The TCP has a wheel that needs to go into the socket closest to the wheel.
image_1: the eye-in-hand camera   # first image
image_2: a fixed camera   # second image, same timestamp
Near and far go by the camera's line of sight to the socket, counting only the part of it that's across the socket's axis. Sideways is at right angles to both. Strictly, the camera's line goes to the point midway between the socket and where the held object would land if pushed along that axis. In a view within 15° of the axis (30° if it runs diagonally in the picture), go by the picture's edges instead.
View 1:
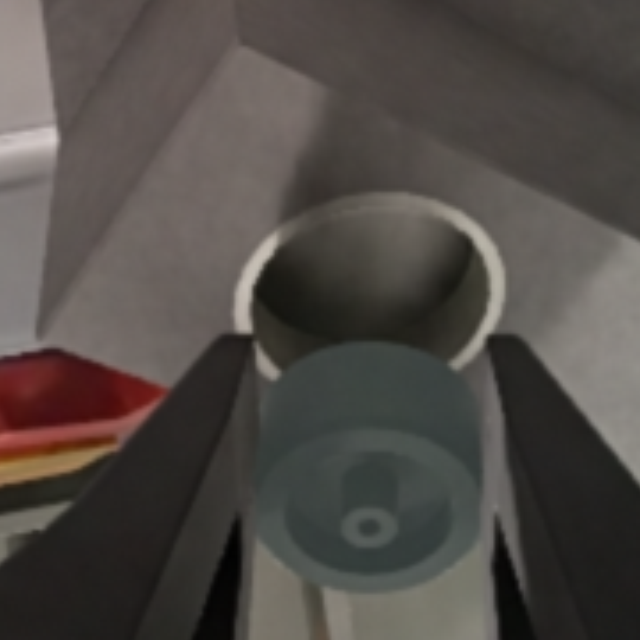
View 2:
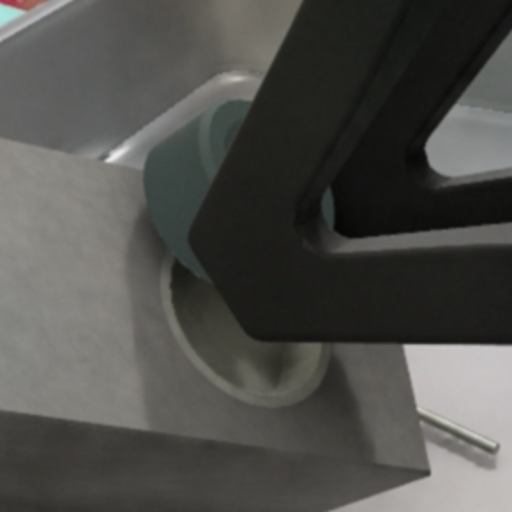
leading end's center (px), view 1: (370, 425)
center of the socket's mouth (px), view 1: (371, 304)
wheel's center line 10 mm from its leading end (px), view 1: (369, 505)
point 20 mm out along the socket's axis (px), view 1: (406, 471)
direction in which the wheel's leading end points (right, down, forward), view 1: [-0.01, -0.47, 0.88]
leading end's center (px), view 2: (205, 214)
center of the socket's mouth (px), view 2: (247, 309)
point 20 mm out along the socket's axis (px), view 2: (362, 240)
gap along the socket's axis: 0.3 cm
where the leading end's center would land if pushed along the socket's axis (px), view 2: (192, 224)
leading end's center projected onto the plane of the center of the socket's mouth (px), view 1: (366, 404)
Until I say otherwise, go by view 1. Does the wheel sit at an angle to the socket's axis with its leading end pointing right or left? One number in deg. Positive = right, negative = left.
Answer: 7.6
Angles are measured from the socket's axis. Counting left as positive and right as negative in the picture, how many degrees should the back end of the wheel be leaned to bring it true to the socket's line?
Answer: -7.6°
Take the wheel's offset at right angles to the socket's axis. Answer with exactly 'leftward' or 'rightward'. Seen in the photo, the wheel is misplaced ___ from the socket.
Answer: leftward
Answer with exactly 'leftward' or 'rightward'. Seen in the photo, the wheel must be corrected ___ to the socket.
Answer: rightward
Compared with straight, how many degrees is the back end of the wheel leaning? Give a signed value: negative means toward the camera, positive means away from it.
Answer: -4.0°
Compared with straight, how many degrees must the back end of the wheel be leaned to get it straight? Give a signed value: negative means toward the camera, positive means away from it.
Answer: +4.0°
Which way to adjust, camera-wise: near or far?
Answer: Near.
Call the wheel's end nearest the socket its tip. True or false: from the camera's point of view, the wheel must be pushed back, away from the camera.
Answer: False
